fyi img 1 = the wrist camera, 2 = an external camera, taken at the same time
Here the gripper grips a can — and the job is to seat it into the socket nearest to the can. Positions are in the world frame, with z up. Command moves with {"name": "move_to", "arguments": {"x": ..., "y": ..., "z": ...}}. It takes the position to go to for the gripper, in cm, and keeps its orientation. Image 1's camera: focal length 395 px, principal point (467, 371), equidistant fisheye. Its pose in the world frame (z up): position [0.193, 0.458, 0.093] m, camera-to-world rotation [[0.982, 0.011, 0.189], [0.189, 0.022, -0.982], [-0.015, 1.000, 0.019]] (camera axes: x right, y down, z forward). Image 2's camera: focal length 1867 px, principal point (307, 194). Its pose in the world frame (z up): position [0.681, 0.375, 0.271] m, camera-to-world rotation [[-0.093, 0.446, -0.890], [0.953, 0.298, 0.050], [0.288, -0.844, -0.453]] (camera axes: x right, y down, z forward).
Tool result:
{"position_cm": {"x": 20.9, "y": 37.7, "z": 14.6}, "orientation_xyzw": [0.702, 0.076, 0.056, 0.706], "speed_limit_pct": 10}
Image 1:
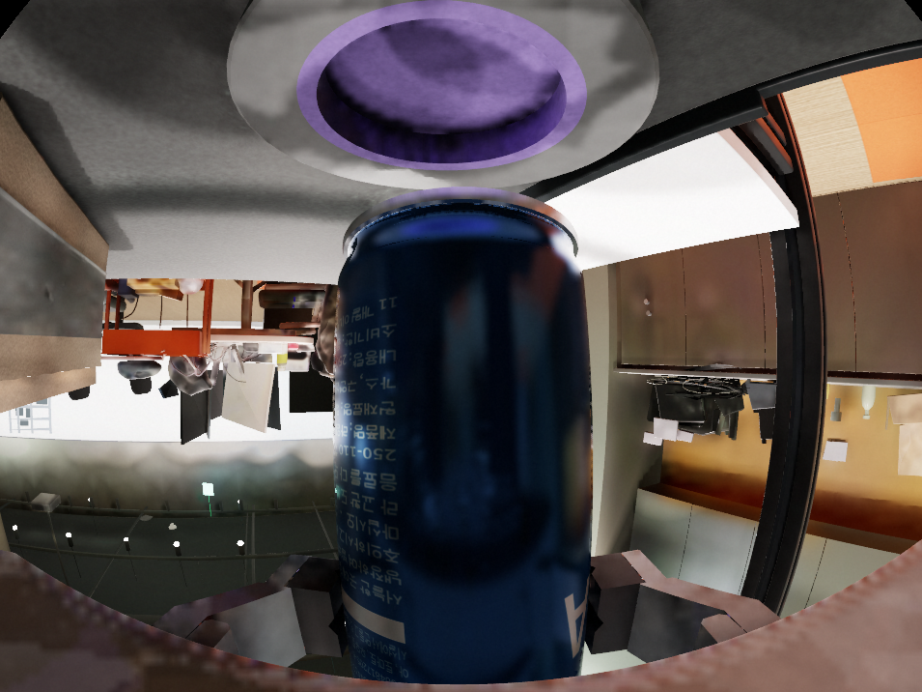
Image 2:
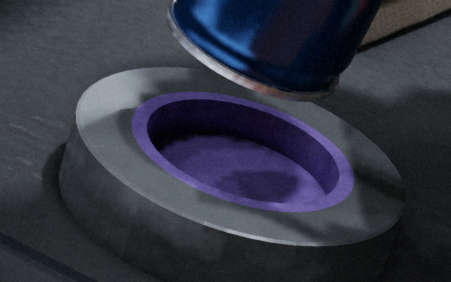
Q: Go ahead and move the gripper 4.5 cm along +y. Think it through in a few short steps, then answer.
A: Now at {"x": 20.9, "y": 37.7, "z": 14.6}
Move by {"x": 0.0, "y": 4.5, "z": 0.0}
x: 20.9 + 0.0 = 20.9
y: 37.7 + 4.5 = 42.2
z: 14.6 + 0.0 = 14.6
So: {"name": "move_to", "arguments": {"x": 20.9, "y": 42.2, "z": 14.6}}

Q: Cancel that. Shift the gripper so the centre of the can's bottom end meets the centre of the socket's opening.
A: {"name": "move_to", "arguments": {"x": 20.3, "y": 38.4, "z": 11.3}}
